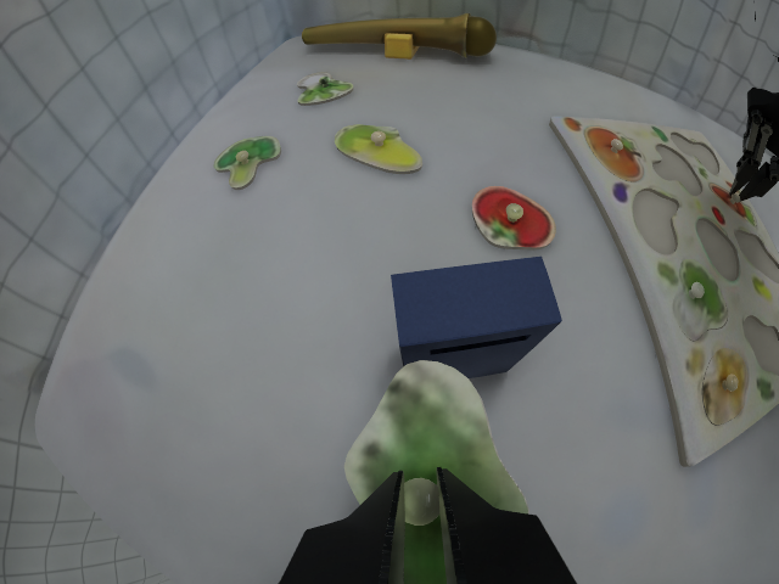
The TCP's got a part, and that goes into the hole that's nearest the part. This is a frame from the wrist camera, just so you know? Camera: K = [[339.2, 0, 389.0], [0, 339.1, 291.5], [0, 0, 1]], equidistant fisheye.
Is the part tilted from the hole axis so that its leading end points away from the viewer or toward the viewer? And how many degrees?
Away, 12 degrees
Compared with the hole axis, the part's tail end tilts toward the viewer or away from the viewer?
Toward
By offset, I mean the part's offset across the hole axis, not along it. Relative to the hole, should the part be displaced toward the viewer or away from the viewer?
Away from the viewer
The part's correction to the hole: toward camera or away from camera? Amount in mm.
Away from camera, 19 mm.
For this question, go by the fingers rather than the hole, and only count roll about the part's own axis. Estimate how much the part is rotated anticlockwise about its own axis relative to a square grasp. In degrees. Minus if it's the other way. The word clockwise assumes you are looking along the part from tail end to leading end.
25
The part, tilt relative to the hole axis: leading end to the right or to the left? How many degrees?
Left, 2 degrees
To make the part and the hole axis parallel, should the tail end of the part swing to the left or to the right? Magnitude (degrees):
Left, 2 degrees
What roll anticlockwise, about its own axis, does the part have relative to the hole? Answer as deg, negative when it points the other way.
24
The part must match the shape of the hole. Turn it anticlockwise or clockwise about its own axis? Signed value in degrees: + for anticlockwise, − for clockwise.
-24
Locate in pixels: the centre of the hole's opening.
[481, 345]
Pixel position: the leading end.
[416, 364]
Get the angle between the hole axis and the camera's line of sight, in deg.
76 degrees
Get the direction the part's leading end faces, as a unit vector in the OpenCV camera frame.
[-0.09, -0.78, 0.62]
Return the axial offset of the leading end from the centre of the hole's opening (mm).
7 mm
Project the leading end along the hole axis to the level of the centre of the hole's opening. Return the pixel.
[413, 341]
